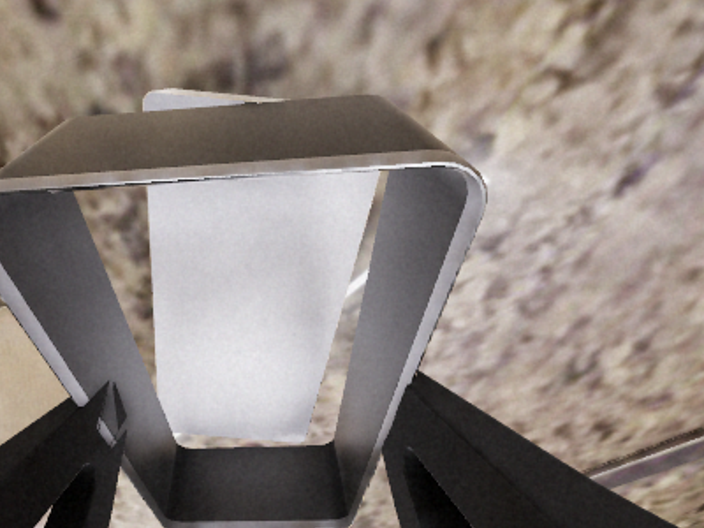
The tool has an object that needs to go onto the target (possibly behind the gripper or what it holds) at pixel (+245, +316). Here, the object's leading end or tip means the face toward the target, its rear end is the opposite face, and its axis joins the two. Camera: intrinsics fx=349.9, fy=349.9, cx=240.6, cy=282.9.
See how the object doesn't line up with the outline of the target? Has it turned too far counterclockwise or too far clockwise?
counterclockwise
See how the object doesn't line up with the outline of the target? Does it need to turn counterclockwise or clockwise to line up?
clockwise
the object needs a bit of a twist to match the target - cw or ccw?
cw
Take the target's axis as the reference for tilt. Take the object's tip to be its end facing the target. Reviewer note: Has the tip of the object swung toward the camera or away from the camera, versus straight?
The tip has swung 10° toward the camera.
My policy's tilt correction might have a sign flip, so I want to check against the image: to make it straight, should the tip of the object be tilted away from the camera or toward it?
The tip should be tilted away from the camera.
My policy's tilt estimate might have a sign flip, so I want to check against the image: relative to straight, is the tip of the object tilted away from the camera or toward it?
The tip is tilted toward the camera.
